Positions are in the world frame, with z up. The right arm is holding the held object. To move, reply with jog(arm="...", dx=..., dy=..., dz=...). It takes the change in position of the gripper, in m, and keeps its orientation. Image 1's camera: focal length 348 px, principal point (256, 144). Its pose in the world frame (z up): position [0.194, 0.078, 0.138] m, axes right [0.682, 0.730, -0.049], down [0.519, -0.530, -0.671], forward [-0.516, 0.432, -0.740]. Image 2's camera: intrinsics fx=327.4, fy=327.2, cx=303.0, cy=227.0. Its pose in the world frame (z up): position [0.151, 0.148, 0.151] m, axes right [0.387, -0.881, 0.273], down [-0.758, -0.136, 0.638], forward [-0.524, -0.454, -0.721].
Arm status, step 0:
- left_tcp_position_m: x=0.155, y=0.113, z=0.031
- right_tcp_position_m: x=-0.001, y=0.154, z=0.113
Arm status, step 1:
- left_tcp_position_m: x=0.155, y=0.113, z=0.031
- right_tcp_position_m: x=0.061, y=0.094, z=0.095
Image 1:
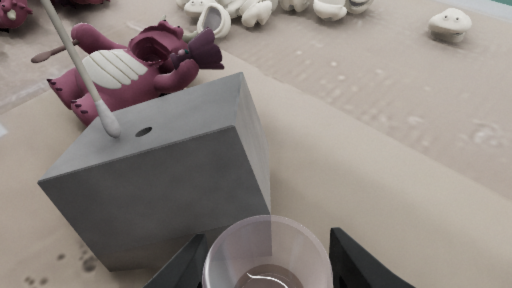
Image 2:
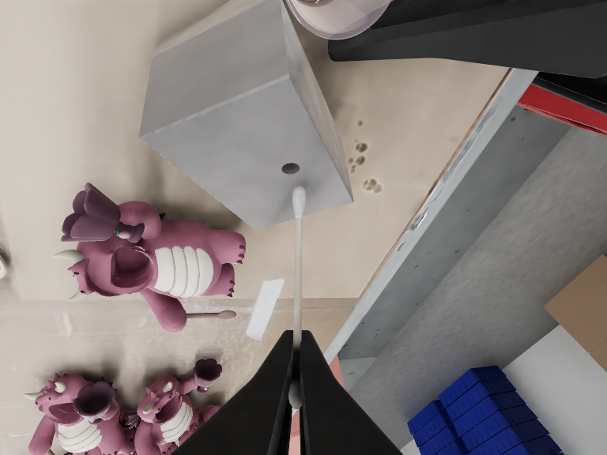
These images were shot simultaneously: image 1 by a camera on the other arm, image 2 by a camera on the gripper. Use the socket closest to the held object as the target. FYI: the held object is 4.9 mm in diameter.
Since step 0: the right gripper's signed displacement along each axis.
x=0.062, y=-0.060, z=-0.018
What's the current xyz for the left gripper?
x=0.155, y=0.113, z=0.031
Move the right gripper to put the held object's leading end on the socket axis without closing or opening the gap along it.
jog(arm="right", dx=0.007, dy=0.007, dz=0.003)
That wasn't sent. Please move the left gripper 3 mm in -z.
jog(arm="left", dx=0.000, dy=0.000, dz=-0.003)
